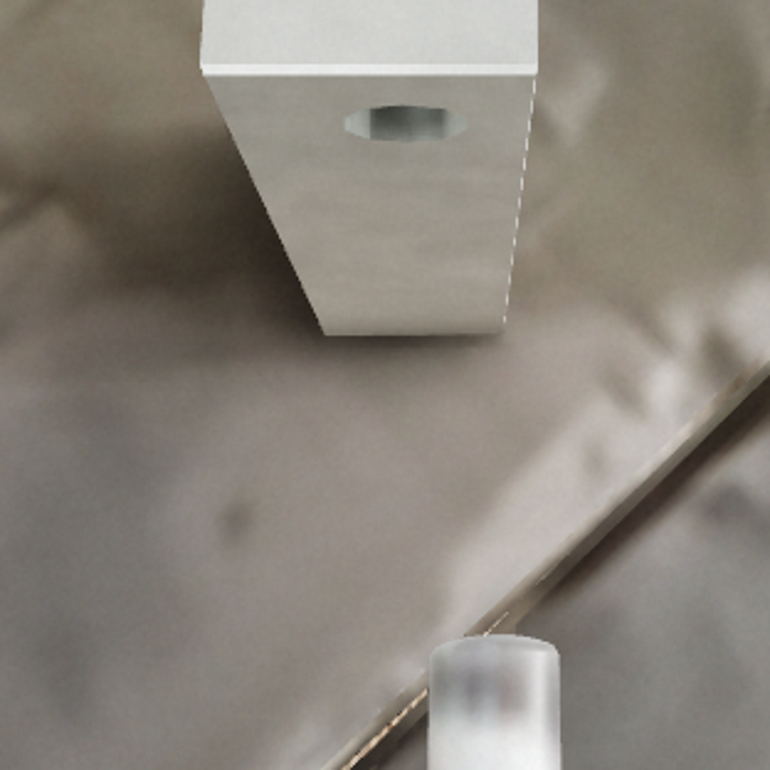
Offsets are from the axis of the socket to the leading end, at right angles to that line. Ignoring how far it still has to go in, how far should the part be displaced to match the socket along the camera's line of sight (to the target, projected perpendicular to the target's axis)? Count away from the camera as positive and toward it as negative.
+5.6 mm
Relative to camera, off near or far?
Near
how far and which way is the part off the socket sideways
4.9 mm right
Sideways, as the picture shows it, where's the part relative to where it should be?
Too far right
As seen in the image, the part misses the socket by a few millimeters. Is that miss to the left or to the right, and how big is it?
To the right, 4.9 mm
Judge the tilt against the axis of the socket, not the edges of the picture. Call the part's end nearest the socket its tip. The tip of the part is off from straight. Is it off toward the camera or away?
away
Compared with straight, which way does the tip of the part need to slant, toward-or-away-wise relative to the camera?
Toward the camera
